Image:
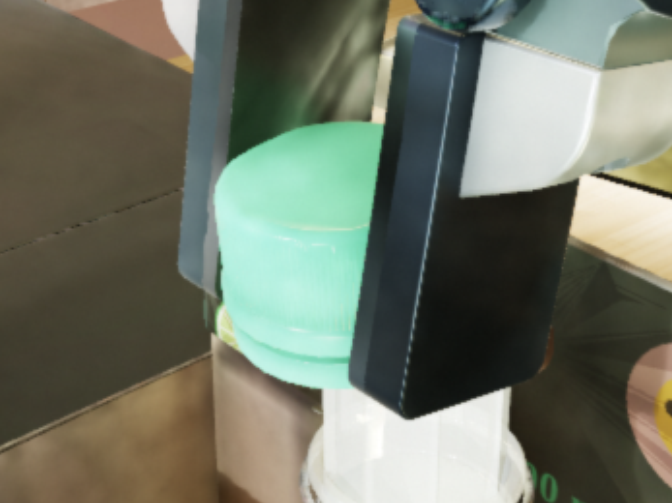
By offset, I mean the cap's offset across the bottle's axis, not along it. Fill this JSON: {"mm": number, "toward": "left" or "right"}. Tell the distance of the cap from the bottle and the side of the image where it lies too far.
{"mm": 7.5, "toward": "left"}
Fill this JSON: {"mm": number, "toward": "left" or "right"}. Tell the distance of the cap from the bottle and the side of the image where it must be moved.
{"mm": 7.5, "toward": "right"}
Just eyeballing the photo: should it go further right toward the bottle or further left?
It should go further right.
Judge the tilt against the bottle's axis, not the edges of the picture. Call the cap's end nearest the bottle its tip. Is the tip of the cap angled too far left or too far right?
Too far right
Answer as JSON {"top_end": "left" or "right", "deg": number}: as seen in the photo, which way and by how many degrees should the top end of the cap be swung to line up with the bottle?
{"top_end": "right", "deg": 4}
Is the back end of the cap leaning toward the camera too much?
Yes
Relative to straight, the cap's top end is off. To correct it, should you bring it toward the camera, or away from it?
away
